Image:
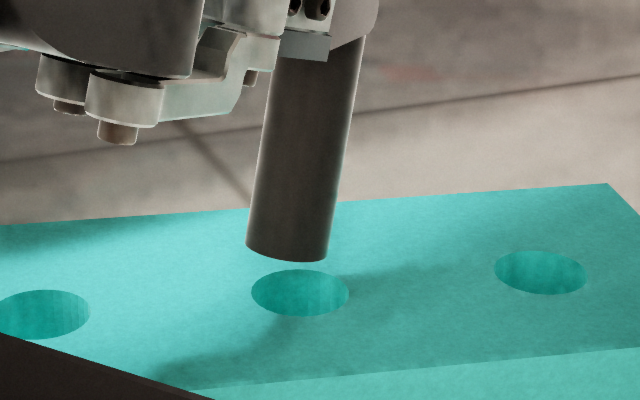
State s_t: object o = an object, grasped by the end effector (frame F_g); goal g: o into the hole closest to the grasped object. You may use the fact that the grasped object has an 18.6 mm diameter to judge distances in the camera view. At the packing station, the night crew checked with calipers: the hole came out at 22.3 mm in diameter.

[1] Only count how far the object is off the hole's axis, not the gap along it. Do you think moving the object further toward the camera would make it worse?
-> Yes
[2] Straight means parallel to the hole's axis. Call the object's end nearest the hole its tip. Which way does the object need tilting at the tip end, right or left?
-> Right
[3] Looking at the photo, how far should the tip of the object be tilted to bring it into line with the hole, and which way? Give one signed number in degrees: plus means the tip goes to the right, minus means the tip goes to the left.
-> 8.0°
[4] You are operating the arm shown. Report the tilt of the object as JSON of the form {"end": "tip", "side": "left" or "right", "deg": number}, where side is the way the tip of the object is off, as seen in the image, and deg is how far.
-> {"end": "tip", "side": "left", "deg": 8.0}
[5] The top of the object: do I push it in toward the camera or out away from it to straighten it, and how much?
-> In toward the camera, 10.2 degrees
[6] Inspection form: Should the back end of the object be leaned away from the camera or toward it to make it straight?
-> The back end should be leaned 10.2° toward the camera.
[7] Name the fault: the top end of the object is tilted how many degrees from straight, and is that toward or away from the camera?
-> 10.2 degrees away from the camera
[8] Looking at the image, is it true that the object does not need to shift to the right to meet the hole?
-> No
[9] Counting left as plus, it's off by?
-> 3.4 mm
